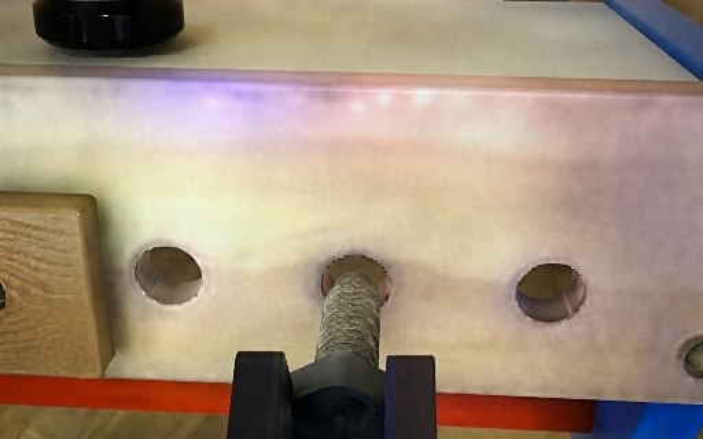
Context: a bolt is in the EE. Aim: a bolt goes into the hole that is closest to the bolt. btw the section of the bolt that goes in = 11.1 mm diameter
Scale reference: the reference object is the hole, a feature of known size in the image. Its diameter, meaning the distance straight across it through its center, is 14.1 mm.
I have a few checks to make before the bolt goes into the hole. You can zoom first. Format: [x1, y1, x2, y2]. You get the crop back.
[220, 230, 420, 430]
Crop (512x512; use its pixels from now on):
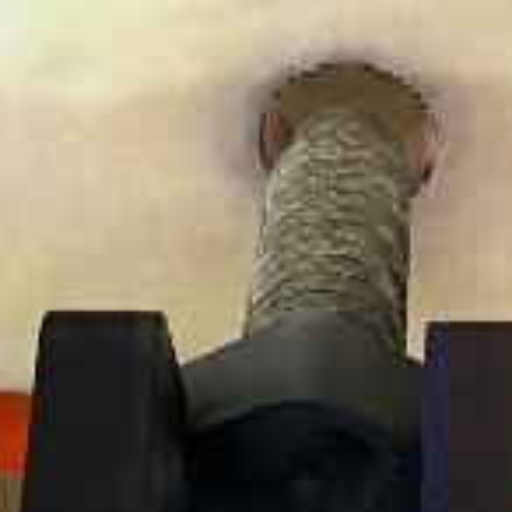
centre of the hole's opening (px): [348, 142]
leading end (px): [344, 147]
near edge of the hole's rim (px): [357, 65]
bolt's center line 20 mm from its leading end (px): [332, 271]
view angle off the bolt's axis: 26.7 degrees
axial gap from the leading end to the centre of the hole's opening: 2 mm
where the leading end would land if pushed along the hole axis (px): [345, 137]
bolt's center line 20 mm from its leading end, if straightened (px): [328, 279]
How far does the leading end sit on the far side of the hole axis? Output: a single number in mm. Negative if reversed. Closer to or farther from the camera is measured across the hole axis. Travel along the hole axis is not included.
0
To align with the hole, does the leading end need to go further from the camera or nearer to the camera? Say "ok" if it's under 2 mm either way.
ok
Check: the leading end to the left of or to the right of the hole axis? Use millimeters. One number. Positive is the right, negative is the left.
0
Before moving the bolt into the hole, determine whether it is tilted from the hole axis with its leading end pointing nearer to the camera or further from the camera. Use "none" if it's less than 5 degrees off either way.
none
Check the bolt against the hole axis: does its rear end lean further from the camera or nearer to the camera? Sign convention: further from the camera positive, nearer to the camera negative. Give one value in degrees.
-2.2
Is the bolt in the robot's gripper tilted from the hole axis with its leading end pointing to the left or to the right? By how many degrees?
0.6 degrees left
